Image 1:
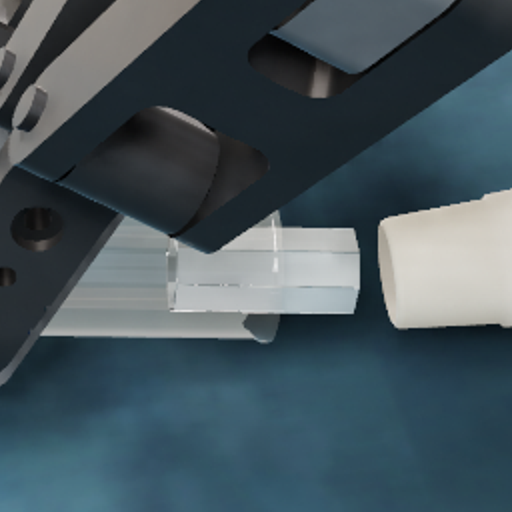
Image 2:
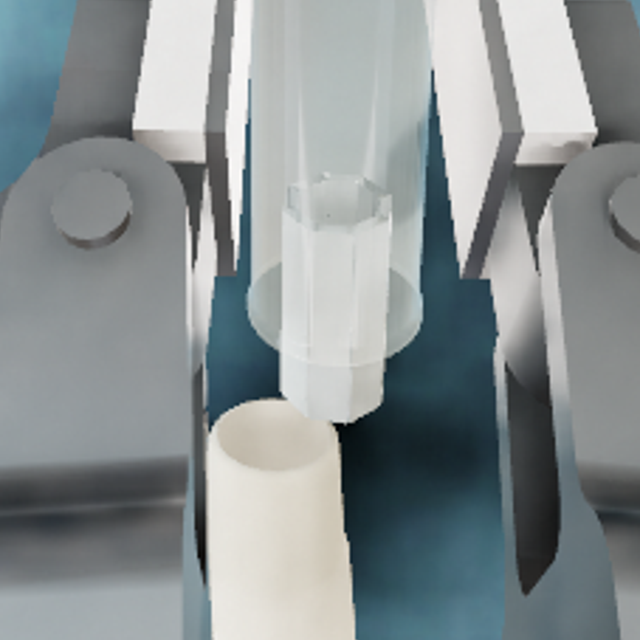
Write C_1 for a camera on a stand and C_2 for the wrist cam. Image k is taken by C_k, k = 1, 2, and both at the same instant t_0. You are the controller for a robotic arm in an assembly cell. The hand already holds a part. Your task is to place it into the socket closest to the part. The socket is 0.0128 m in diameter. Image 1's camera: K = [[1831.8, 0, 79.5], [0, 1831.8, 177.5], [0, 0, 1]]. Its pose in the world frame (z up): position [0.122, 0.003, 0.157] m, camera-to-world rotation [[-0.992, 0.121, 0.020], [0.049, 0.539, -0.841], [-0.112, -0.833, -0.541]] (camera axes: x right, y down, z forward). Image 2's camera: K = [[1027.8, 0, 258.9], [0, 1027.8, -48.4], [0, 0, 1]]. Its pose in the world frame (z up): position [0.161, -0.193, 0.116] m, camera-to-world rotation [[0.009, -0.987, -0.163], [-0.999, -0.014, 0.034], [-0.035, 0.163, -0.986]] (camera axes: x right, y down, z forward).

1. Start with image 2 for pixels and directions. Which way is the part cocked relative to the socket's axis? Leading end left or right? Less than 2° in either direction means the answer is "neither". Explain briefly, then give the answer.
Leading end at (332, 384)
30 mm back along its center line: (338, 156)
If it were straight, that would be at (338, 136)
The difference has a component of 0.8 px left
At about 9.21 px/mm, that's 0.8 / 9.21 = 0.1 mm
Its rear end leans asin(0.1 / 30) = 0° that way
Answer: neither
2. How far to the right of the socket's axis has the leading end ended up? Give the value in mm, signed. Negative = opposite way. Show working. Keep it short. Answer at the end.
Leading end at (332, 384), socket at (273, 433)
Gap along the axis ≈ 4.0 mm
Pushed straight in, it lands at (332, 415)
Its miss has a component of 58.0 px right
Scale that way ≈ 8.72 px/mm
Offset = 58.0 / 8.72 = 6.7 mm
Answer: +6.7
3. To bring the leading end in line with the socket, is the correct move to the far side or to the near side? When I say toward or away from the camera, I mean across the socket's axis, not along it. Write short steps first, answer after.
Image 2: leading end at (332, 384), socket at (273, 433)
Image 1: leading end at (349, 271), socket at (387, 274)
Let g be the gap along the axis, d the offset away from image 2's camera, and s the offset to the right in image 2
s ≈ 6.7 mm
In image 2 it looks 5.4 mm out along the axis: 0.83 g + 0.56 d - 0.02 s = 5.4
In image 1 it looks -1.0 mm across the axis (down is positive): 0.79 d - 0.61 s = -1.0
Solving: g = 4.0 mm, d = 3.9 mm
Answer: near side
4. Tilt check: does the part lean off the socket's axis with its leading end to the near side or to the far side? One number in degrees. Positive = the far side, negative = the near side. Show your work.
If it were straight, the part would be seen about 58° from end-on
It's seen about 48° from end-on
Its rear end leans 58 - 48 = 10° to the near side, so its leading end points to the far side
Answer: +10
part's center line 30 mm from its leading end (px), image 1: (130, 267)
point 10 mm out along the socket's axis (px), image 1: (311, 283)
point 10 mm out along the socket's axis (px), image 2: (274, 352)
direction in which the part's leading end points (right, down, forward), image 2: [0.00, 0.94, 0.33]
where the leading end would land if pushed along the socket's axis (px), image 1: (378, 268)
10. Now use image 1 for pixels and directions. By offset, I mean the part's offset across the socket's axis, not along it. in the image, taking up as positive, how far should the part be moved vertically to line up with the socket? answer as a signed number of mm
-1.0 mm
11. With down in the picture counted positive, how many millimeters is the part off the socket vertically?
-1.0 mm
